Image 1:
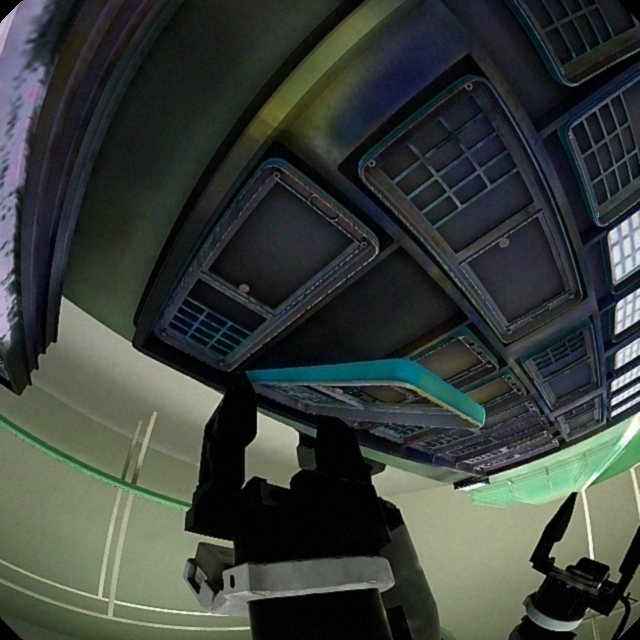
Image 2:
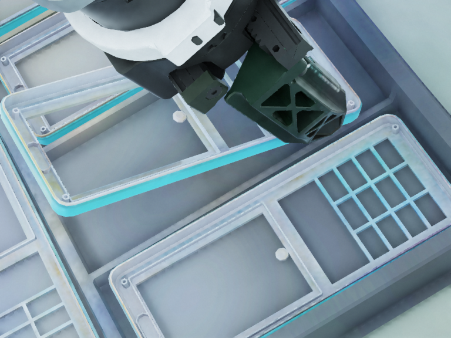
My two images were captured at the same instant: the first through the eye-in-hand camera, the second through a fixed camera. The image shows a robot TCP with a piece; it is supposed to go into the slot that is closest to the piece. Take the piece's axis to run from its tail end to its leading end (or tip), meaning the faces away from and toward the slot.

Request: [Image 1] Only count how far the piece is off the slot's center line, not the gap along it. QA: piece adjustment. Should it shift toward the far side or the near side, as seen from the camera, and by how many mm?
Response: Far side, 10.8 mm
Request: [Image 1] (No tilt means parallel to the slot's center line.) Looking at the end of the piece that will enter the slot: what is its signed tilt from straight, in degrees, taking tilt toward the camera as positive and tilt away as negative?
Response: 17°
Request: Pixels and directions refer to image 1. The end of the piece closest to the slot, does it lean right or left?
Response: It leans right.
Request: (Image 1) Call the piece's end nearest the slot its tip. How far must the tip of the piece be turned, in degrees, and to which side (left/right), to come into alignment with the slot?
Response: 14 degrees, left
